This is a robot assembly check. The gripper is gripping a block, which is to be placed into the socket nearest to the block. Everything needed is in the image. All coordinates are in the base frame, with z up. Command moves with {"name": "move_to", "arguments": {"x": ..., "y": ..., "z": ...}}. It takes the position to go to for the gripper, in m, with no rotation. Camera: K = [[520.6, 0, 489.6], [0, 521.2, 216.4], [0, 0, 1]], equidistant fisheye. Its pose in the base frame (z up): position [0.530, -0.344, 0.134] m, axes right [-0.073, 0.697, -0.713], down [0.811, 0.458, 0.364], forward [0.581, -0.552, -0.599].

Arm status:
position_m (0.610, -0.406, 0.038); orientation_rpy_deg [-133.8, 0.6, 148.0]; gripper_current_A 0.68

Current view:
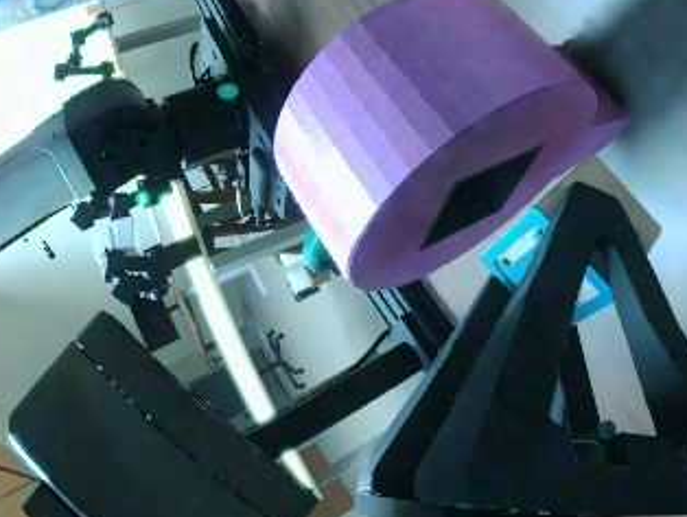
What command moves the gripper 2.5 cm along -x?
{"name": "move_to", "arguments": {"x": 0.585, "y": -0.406, "z": 0.038}}

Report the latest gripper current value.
0.68 A
